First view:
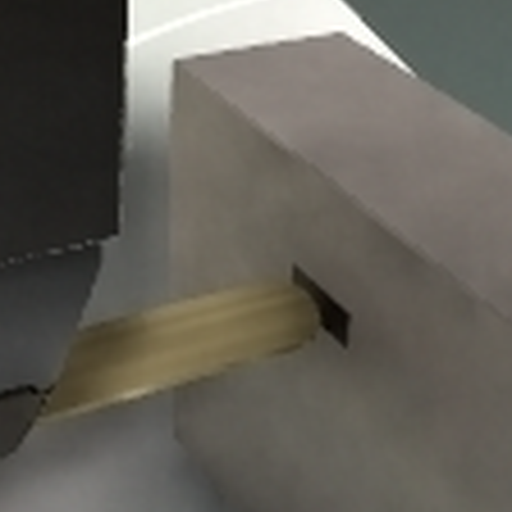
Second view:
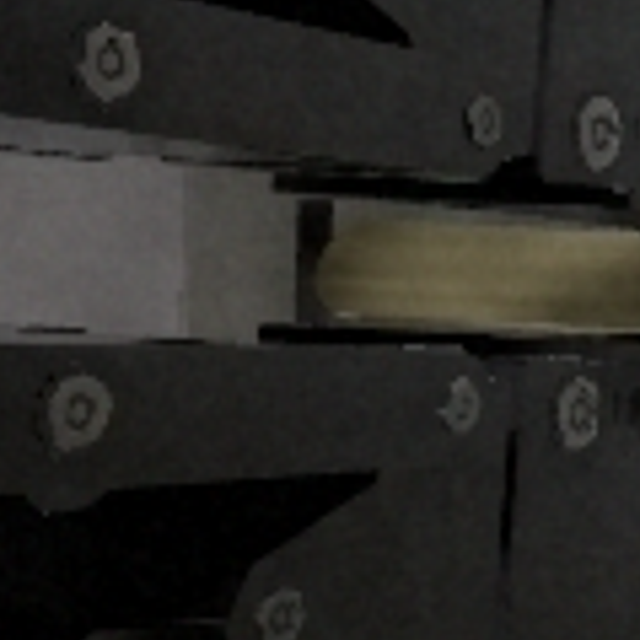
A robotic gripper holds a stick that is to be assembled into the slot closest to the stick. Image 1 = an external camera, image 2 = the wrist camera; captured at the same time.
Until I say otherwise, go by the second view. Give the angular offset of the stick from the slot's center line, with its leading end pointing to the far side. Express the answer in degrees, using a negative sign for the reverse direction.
2

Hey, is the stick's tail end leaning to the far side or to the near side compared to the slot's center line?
near side

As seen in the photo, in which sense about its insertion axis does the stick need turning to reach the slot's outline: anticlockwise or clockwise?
anticlockwise

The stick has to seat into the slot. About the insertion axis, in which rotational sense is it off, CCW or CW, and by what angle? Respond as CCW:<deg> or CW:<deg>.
CW:22

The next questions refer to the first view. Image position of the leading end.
(313, 307)

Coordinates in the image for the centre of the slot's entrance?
(319, 305)

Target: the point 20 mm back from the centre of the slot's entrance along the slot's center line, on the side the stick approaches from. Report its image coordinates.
(169, 351)

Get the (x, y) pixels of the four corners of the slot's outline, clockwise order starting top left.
(292, 262), (350, 314), (347, 349), (290, 297)

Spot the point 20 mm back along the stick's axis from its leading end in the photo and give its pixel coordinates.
(162, 346)

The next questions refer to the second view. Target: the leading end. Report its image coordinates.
(322, 267)

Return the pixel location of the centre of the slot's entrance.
(313, 268)

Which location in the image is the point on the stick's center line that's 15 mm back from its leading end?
(474, 275)

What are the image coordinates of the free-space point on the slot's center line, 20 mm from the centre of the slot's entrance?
(521, 277)

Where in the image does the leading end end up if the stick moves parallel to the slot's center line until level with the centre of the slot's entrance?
(312, 267)

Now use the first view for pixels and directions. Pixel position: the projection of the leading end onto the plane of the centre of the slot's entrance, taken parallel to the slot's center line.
(320, 305)
